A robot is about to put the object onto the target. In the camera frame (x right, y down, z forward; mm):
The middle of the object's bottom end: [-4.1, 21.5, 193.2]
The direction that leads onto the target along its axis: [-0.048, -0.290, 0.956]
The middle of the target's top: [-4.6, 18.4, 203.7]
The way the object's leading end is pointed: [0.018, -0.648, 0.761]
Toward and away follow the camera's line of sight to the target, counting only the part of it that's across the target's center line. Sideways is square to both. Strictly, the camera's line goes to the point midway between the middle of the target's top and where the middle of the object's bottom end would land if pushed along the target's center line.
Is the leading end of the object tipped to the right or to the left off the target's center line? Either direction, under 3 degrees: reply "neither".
Right

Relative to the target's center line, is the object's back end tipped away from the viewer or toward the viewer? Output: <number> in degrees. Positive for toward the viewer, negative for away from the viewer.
-23.4

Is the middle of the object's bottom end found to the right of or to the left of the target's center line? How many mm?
0.0 mm
